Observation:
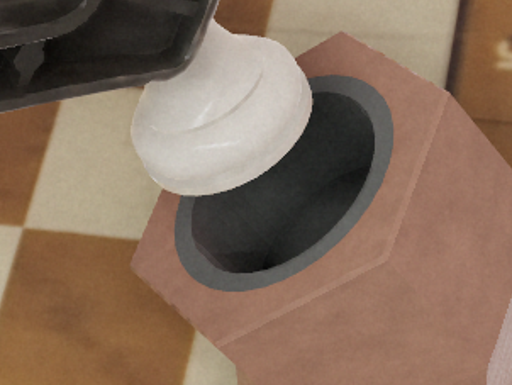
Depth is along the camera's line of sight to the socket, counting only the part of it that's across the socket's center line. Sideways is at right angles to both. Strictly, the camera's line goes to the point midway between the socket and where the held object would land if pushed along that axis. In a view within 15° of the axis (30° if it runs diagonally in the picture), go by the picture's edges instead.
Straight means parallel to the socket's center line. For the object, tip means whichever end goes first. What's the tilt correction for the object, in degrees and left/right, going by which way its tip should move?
11° right
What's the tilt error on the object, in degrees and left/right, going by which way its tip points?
11° left
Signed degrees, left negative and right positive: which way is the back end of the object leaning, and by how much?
+11°
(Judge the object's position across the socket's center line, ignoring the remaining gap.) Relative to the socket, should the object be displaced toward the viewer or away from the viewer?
Away from the viewer
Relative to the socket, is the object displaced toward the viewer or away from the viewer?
Toward the viewer
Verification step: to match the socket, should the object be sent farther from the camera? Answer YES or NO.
YES
